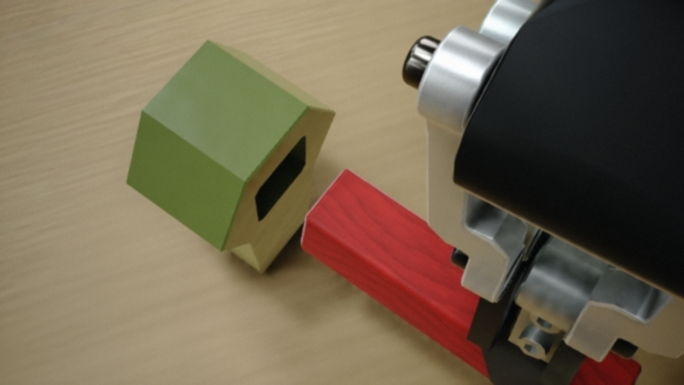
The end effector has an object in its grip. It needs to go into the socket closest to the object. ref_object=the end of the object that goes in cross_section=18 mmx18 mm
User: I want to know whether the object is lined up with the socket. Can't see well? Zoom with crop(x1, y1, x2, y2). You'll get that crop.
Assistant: crop(210, 25, 570, 385)
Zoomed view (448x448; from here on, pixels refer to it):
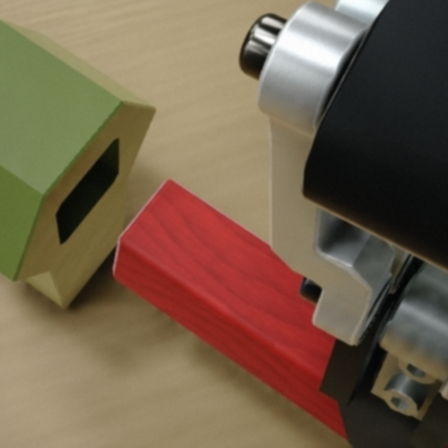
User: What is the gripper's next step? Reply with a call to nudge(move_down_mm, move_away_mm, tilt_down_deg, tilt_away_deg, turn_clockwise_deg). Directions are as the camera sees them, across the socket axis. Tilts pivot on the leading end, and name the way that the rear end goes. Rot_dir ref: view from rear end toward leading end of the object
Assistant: nudge(0.0, 0.1, 0, -1, -6)
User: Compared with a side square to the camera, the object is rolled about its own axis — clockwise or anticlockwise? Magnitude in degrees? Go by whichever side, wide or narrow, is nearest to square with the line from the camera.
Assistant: clockwise, 24 deg
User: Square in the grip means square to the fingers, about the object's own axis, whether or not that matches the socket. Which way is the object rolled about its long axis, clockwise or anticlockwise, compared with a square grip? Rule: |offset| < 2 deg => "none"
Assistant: anticlockwise
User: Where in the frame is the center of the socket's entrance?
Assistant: (89, 192)
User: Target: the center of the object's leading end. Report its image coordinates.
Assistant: (138, 225)
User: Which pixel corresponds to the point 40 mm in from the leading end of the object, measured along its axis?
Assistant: (308, 342)
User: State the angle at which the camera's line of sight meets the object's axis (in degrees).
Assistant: 80 deg
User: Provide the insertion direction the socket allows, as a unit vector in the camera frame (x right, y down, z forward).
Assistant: [-0.81, -0.55, 0.18]
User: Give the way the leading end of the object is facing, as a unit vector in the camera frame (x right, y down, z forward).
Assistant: [-0.82, -0.55, 0.17]
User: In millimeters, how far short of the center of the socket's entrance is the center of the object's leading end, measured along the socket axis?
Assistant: 12.1 mm
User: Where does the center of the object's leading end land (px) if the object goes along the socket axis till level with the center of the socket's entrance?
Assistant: (89, 192)
